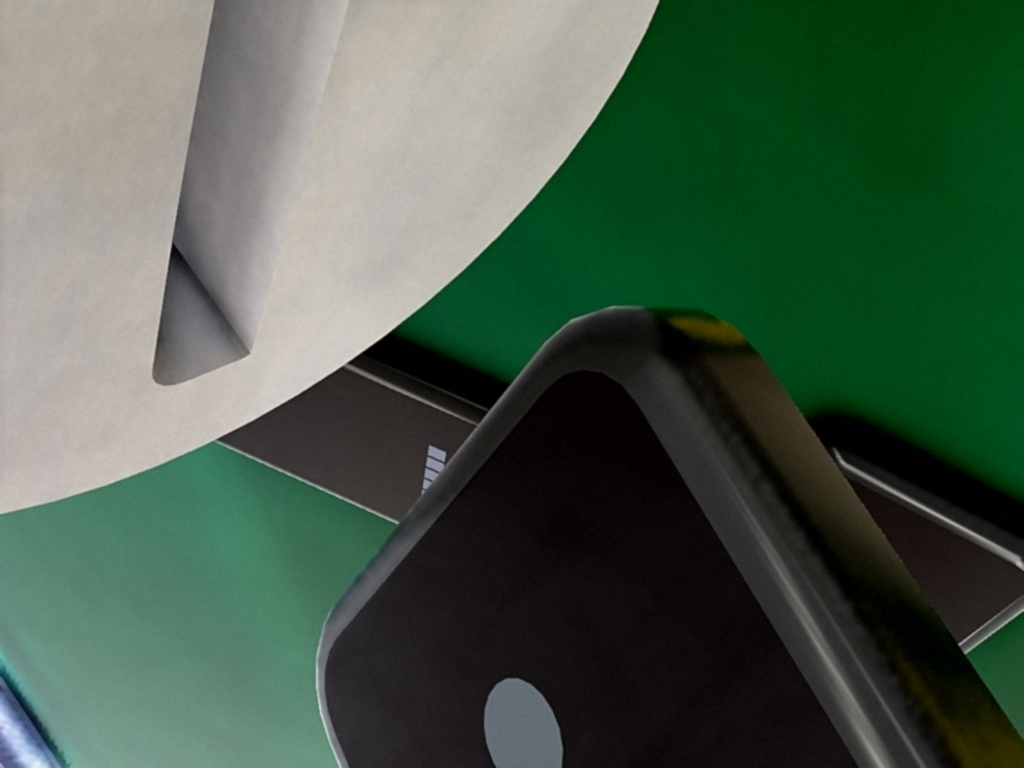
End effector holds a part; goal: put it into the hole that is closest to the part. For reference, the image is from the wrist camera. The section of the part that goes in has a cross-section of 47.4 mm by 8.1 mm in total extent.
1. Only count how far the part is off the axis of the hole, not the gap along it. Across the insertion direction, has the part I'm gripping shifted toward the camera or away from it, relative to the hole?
It has shifted away from the camera.

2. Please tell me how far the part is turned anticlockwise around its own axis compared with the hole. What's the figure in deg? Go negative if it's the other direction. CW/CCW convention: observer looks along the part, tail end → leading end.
-14

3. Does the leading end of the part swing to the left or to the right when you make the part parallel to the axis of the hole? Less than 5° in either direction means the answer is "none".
left

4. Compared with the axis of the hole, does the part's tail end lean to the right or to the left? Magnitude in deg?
left, 8°

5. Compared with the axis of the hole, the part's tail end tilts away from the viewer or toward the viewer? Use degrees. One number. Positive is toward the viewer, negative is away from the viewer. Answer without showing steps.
9

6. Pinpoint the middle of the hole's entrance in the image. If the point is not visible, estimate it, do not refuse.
(245, 173)

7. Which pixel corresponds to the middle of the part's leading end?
(456, 477)

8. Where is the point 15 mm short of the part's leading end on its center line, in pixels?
(554, 668)

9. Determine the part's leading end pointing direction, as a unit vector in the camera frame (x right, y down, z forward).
[-0.44, -0.79, 0.43]

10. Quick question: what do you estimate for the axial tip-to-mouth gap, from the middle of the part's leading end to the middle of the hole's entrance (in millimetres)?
22.4 mm

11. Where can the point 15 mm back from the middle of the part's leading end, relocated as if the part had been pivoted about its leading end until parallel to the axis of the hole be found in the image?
(586, 653)

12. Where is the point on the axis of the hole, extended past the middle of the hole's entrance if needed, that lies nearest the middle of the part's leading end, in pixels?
(437, 433)

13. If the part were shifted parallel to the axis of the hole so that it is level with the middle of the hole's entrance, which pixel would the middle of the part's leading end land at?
(284, 244)
